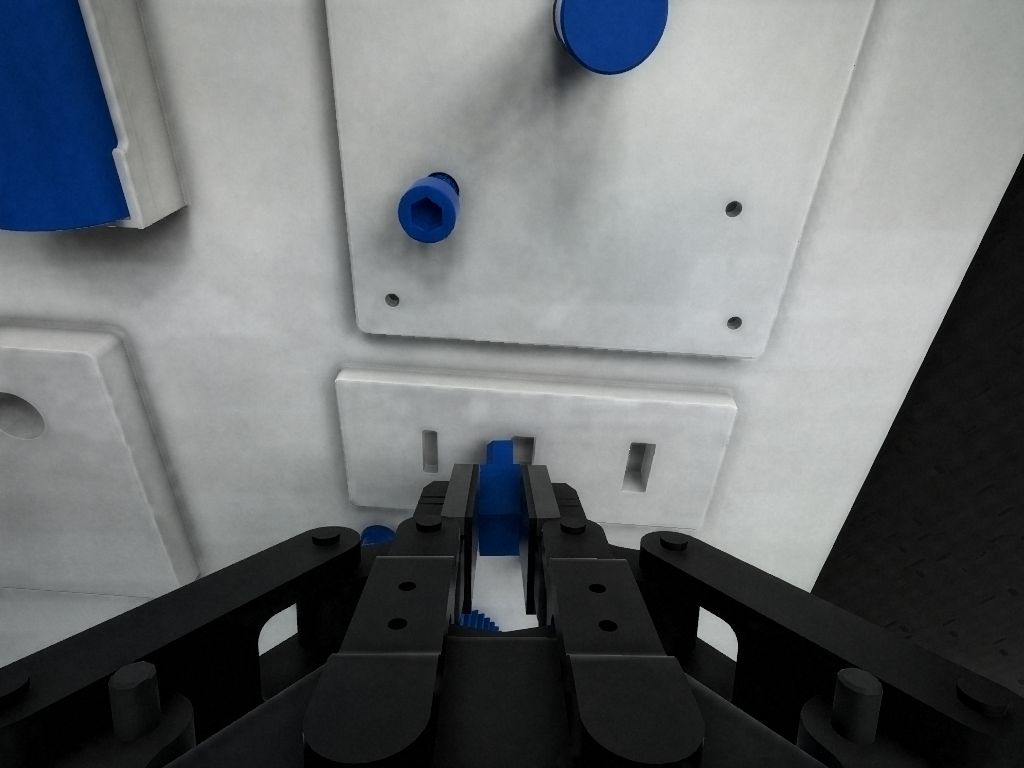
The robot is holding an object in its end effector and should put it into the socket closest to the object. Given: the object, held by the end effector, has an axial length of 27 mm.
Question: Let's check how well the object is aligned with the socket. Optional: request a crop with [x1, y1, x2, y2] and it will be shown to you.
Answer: [400, 360, 600, 560]
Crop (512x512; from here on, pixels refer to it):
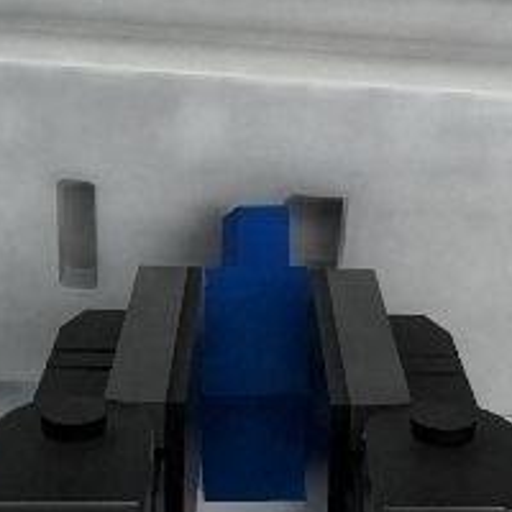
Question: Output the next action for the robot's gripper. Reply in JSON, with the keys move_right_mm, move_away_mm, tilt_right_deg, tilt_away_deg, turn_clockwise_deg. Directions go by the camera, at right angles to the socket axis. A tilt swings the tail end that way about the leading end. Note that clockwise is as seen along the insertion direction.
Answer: {"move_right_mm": 5.4, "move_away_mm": 3.0, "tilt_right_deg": -4, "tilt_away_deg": -12, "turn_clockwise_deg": 0}
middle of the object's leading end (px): [256, 251]
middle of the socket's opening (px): [301, 258]
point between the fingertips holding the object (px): [254, 383]
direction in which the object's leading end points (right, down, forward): [-0.01, -0.70, 0.71]
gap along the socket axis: 3.0 mm
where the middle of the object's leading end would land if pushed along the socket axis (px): [258, 235]
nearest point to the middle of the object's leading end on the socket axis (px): [300, 274]
